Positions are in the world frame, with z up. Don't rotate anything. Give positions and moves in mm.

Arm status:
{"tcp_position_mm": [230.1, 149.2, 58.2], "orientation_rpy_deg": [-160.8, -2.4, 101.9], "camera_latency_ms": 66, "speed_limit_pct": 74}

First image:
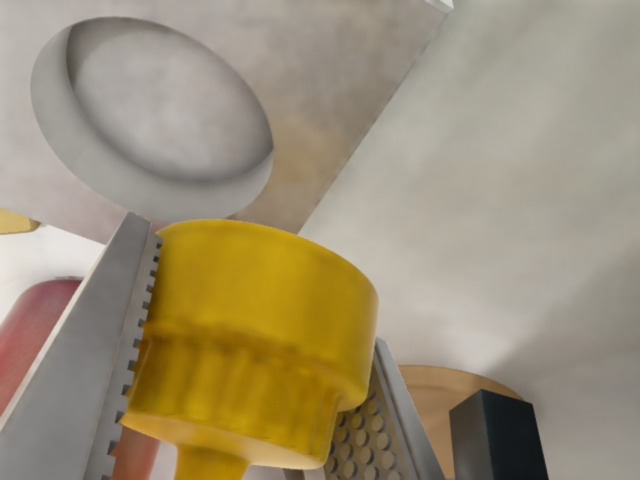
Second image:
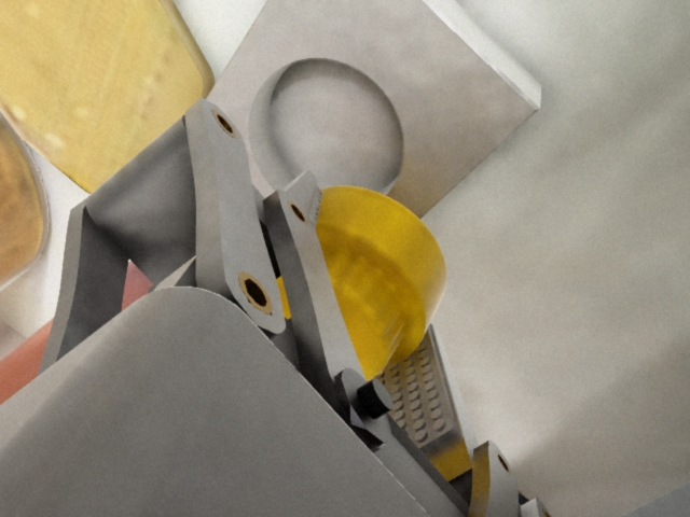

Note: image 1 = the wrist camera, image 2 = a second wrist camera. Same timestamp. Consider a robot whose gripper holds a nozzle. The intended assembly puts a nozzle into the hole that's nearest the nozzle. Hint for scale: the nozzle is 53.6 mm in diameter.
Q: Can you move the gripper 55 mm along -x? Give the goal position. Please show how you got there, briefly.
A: Now at [230.1, 149.2, 58.2]
Move by [-55.0, 0.0, 0.0]
x: 230.1 - 55.0 = 175.1
y: 149.2 + 0.0 = 149.2
z: 58.2 + 0.0 = 58.2
Answer: [175.1, 149.2, 58.2]
